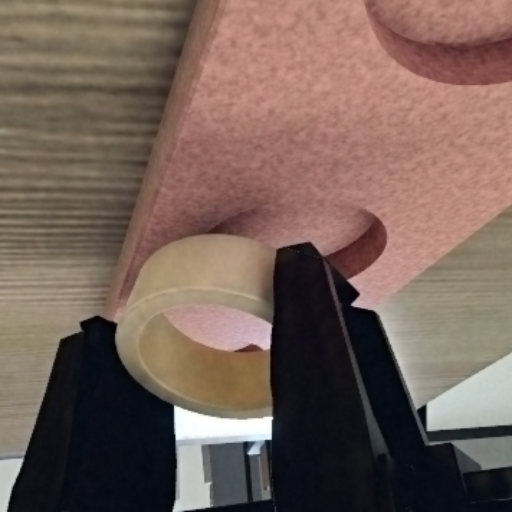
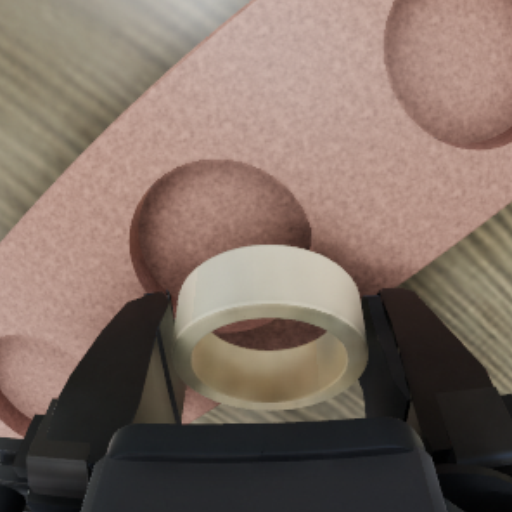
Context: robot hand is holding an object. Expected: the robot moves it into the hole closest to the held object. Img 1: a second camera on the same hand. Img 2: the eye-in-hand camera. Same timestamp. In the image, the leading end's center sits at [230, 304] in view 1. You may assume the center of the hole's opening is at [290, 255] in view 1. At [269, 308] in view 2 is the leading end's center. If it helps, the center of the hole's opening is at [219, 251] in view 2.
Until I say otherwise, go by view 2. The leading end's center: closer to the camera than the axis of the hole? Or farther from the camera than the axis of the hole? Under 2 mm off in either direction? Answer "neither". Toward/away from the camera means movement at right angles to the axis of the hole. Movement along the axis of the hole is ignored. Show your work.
View 2: leading end at [269, 308], hole at [219, 251]
View 1: leading end at [230, 304], hole at [290, 255]
Let g be the gap along the axis, d the offset away from view 2's camera, and s the offset to the right in view 2
s ≈ 13.1 mm
In view 2 it looks 9.2 mm out along the axis: 0.39 g + 0.91 d - 0.13 s = 9.2
In view 1 it looks 8.5 mm out along the axis: 0.88 g - 0.46 d + 0.11 s = 8.5
Solving: g = 11.7 mm, d = 7.0 mm
Answer: farther
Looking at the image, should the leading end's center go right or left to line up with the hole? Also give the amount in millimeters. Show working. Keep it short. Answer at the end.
Leading end at [269, 308], hole at [219, 251]
Gap along the axis ≈ 11.7 mm
Pushed straight in, it lands at [270, 285]
Its miss has a component of 54.7 px right
Scale that way ≈ 4.16 px/mm
Offset = 54.7 / 4.16 = 13.1 mm
Answer: 13.1 mm left
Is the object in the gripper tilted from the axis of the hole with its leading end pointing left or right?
left
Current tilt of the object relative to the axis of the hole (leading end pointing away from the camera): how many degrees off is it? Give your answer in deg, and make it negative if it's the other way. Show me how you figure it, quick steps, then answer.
If it were straight, the object would be seen about 29° from end-on
It's seen about 51° from end-on
Its tail end leans 51 - 29 = 22° farther from the camera, so its leading end points closer to the camera
Answer: -22
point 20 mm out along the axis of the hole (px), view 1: [303, 338]
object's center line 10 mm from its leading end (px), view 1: [222, 341]
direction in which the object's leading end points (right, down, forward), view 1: [0.13, -0.62, 0.78]
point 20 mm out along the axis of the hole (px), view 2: [209, 289]
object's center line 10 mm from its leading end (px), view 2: [269, 346]
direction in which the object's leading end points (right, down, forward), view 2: [0.00, -0.71, 0.70]
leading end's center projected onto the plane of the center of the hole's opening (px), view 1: [226, 257]
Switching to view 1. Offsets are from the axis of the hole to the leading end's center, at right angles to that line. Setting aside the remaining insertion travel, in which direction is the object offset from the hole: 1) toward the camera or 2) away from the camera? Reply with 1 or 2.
1
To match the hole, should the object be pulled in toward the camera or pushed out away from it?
Pushed out
